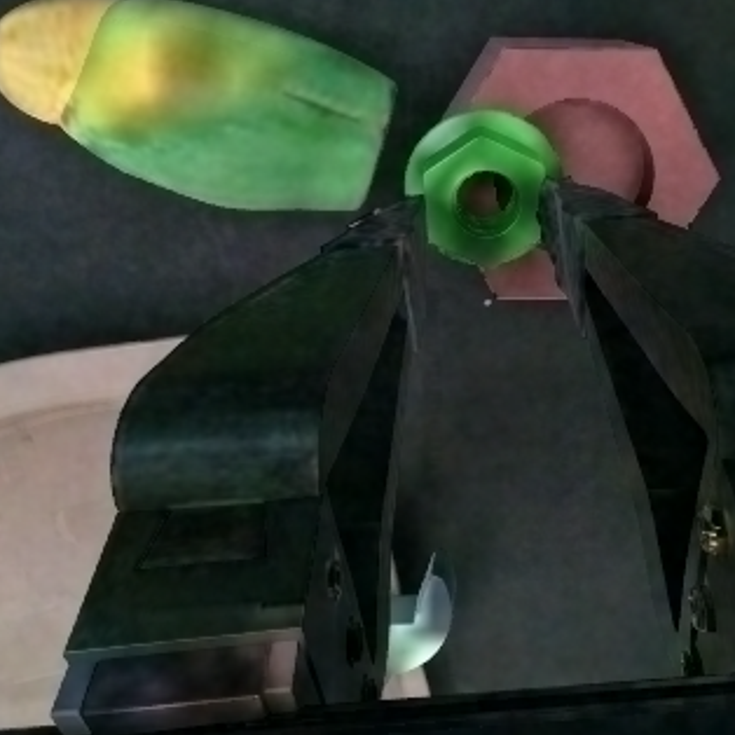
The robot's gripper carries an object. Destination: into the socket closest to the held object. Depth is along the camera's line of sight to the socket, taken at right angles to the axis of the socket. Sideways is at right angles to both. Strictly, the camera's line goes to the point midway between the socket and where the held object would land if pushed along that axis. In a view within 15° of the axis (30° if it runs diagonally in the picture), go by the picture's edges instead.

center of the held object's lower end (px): (484, 187)
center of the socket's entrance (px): (575, 178)
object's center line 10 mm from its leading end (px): (485, 199)
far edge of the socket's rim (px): (610, 245)
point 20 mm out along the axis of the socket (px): (596, 204)
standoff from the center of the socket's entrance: 1.1 mm
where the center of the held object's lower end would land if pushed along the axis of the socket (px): (483, 186)
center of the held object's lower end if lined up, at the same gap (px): (576, 179)

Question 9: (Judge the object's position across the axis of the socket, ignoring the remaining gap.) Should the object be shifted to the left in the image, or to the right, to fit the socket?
It should be shifted to the right.

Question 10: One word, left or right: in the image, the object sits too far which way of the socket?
left

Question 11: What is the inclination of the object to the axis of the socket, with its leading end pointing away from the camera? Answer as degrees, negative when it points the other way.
3
